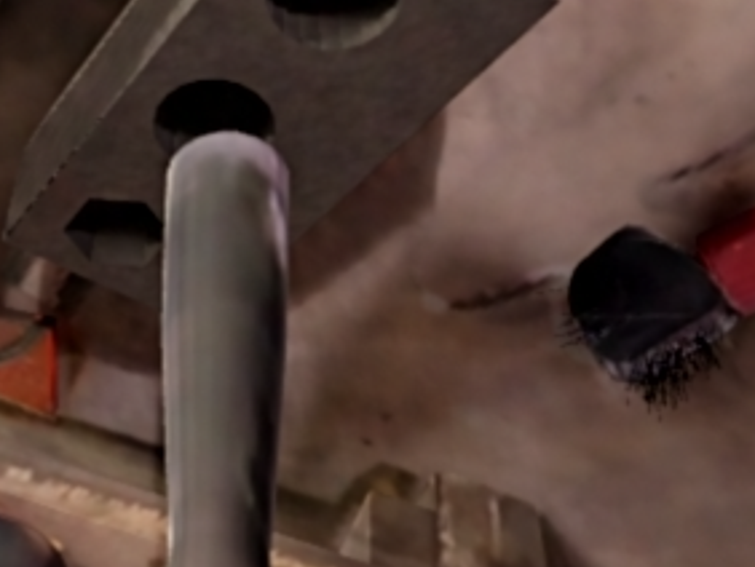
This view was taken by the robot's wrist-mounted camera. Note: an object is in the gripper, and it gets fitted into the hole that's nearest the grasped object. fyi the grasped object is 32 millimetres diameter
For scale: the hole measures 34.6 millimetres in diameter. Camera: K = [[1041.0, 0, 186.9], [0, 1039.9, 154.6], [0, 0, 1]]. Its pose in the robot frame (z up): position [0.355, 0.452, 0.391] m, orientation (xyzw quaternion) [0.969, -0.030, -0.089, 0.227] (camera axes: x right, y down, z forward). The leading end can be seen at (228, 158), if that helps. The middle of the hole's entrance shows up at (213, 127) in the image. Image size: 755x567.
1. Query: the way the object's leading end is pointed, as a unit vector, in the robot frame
[-0.09, 0.25, -0.96]
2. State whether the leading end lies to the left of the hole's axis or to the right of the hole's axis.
Right
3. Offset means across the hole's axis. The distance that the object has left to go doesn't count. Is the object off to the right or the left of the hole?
It's off to the right.
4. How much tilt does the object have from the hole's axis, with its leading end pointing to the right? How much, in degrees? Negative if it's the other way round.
0
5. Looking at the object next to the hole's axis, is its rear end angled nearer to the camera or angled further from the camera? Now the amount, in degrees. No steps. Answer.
Nearer, 2°
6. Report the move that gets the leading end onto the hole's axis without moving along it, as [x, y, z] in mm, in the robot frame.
[-4.5, 0.4, 0.5]
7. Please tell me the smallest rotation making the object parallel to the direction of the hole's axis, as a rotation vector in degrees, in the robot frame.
[2, -1, 0]
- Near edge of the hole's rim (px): (215, 78)
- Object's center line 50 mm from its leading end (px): (225, 295)
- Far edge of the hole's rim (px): (212, 171)
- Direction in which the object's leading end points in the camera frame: [0.04, -0.65, 0.76]
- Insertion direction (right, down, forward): [0.05, -0.68, 0.73]
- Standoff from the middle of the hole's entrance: 13.1 mm
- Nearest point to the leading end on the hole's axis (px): (212, 158)
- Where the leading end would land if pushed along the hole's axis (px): (229, 127)
